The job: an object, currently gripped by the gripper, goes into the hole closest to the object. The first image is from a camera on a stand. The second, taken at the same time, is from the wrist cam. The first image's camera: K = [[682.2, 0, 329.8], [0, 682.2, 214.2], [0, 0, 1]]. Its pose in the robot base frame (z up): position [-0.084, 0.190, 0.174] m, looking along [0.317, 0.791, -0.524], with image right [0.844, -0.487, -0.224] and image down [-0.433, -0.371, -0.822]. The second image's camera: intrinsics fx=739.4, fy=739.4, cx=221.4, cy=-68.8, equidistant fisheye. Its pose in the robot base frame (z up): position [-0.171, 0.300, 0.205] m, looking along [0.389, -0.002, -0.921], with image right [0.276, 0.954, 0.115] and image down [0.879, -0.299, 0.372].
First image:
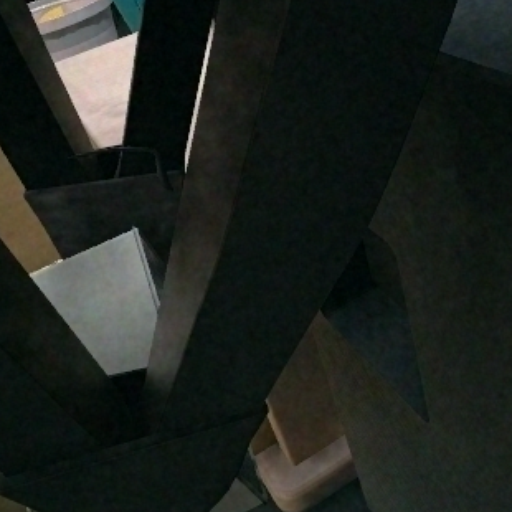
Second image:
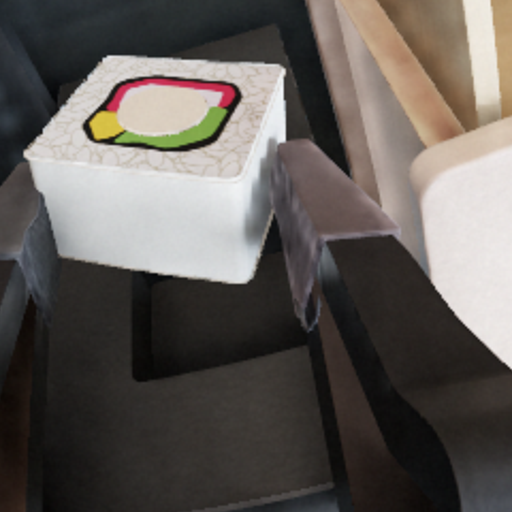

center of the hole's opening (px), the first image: [349, 287]
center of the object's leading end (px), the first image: [205, 367]
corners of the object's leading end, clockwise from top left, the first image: [132, 217], [209, 326], [272, 508], [198, 435]
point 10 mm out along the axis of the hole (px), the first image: [299, 315]
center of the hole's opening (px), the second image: [216, 293]
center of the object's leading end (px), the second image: [175, 207]
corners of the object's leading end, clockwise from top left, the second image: [119, 143], [291, 158], [251, 287], [44, 255]
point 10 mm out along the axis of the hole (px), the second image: [202, 264]
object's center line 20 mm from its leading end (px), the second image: [163, 118]
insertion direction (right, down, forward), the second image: [0.28, 0.88, 0.39]
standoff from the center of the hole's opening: 27 mm
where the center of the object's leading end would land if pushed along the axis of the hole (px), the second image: [217, 292]
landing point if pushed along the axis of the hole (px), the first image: [349, 287]

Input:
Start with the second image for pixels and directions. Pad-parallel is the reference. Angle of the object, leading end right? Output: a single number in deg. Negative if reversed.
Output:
3

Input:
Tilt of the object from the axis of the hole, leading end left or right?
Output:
left

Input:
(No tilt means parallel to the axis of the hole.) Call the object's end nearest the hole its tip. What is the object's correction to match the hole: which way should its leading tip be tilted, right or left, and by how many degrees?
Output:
Right, 13 degrees

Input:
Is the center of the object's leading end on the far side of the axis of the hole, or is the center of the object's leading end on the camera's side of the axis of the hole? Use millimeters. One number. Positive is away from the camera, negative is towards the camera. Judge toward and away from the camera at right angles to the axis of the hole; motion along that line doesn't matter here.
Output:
0

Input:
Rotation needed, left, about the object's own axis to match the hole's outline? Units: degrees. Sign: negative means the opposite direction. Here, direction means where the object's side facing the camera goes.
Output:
-19

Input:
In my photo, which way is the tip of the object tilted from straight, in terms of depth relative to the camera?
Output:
Toward the camera
